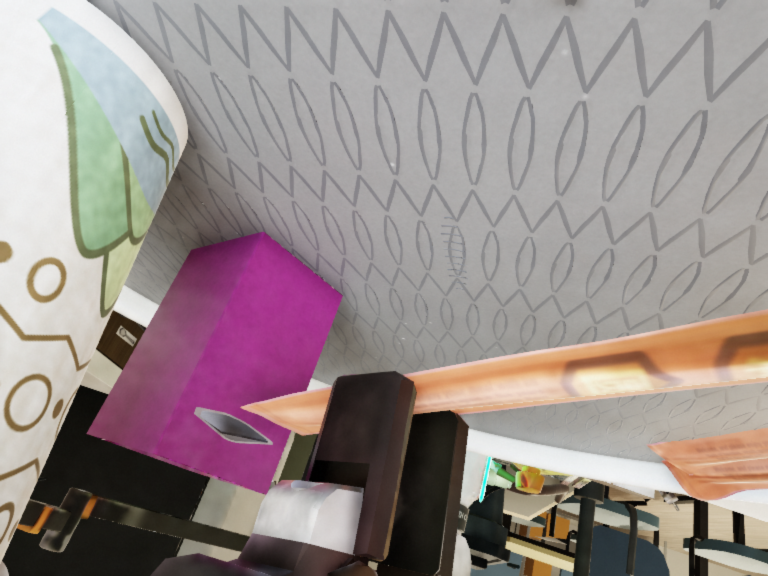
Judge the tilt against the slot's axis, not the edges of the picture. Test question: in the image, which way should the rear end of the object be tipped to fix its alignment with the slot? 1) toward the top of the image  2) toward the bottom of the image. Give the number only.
2
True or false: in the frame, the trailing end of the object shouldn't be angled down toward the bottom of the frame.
False
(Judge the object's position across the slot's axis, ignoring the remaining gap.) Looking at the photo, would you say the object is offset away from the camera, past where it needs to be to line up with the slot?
Yes
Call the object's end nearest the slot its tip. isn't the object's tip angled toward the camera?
yes
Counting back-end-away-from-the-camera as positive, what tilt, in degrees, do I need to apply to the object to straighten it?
-2 degrees
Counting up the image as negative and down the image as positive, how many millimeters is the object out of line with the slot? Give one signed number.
-4.5 mm
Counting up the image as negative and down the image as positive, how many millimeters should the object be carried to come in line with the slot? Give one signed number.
+4.5 mm
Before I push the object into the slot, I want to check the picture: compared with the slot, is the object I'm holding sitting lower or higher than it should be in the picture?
higher
